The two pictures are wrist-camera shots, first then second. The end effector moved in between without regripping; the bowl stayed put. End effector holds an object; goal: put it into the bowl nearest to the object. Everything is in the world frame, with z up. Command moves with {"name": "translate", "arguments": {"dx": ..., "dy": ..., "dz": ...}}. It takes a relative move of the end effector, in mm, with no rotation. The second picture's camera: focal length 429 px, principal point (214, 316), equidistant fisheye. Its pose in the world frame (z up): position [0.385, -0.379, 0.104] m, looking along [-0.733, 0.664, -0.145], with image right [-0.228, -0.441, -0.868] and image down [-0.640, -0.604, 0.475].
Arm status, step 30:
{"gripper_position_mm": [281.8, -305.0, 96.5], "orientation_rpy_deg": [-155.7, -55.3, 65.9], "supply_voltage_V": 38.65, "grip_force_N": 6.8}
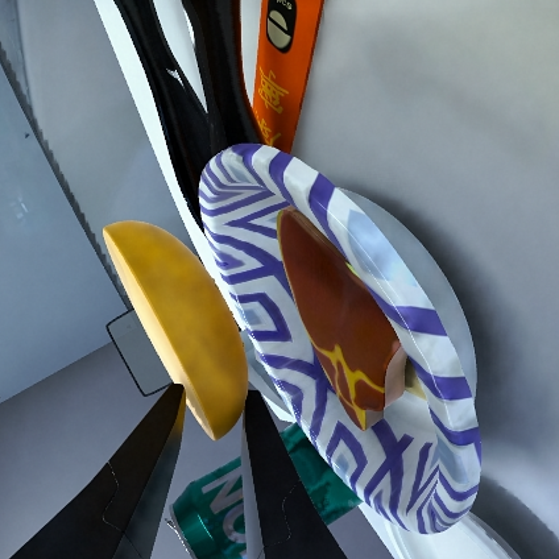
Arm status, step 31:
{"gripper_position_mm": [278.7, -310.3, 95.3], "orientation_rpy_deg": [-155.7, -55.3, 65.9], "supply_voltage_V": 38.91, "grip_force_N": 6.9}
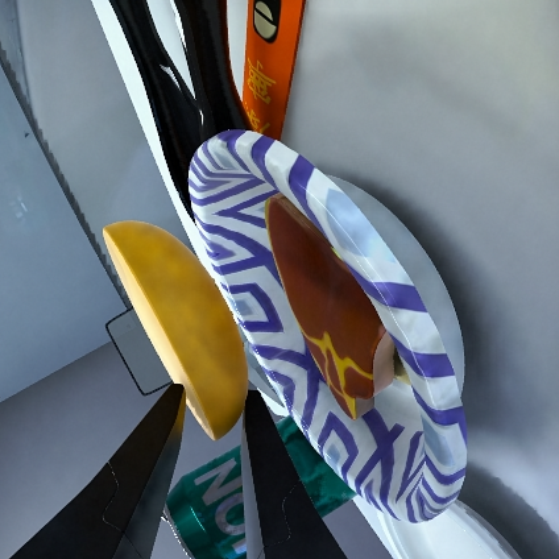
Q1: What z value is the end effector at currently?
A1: 95.3 mm

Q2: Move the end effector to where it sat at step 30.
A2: {"name": "translate", "arguments": {"dx": 3.1, "dy": 5.3, "dz": 1.2}}

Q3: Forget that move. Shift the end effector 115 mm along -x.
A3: {"name": "translate", "arguments": {"dx": -115.0, "dy": 0.0, "dz": 0.0}}
